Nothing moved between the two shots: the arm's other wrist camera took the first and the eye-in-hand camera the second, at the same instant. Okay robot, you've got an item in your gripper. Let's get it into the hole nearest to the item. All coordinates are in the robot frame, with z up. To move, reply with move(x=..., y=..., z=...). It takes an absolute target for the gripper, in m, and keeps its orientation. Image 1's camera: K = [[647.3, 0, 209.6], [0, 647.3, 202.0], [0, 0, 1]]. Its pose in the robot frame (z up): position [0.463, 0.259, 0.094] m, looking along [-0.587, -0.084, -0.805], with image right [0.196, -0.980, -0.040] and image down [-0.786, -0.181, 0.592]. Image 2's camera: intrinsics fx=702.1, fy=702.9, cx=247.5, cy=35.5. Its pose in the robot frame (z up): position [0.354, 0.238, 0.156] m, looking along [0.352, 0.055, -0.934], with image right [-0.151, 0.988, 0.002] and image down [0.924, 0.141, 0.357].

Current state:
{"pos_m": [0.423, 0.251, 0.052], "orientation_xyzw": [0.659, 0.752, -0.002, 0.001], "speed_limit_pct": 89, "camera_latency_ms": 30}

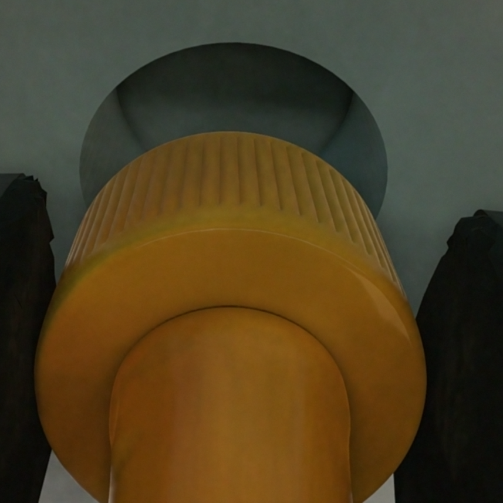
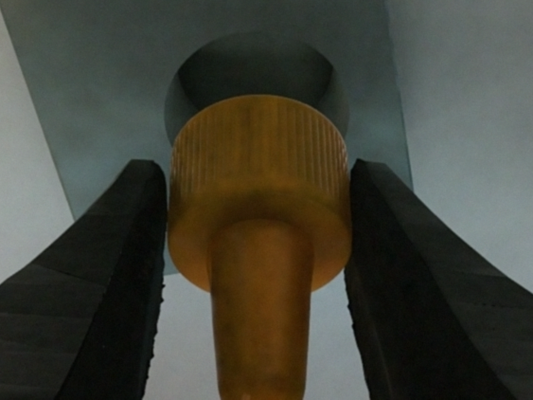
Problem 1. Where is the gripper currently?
[0.423, 0.251, 0.052]

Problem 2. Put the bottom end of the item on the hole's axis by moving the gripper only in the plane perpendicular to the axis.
move(x=0.423, y=0.251, z=0.052)
